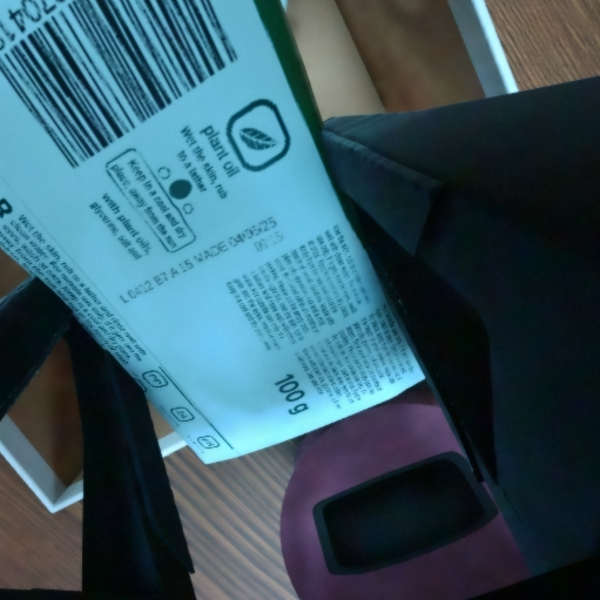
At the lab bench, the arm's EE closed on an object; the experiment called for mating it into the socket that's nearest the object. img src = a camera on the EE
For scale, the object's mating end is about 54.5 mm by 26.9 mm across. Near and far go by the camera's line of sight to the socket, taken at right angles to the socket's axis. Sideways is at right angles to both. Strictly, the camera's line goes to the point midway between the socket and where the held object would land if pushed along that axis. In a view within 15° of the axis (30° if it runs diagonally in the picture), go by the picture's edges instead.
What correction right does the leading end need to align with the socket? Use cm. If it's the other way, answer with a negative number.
0.59

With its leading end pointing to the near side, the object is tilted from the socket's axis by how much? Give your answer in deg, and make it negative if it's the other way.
12

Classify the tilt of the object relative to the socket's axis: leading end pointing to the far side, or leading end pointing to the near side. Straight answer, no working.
Near side

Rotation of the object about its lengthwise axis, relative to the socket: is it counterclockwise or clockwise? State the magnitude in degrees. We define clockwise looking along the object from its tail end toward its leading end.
4° clockwise

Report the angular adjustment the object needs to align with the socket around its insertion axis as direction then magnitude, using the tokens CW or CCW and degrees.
CCW 4

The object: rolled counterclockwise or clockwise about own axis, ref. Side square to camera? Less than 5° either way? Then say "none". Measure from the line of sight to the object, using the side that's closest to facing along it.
Clockwise

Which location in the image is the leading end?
(305, 398)

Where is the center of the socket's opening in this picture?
(398, 513)

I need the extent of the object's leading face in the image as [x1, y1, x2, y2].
[210, 333, 426, 467]

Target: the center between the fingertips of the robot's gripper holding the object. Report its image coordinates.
(201, 215)

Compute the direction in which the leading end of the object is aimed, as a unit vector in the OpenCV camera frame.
[0.45, 0.70, 0.56]

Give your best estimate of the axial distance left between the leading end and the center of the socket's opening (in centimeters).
8.63

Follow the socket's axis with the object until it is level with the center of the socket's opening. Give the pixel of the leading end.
(381, 515)
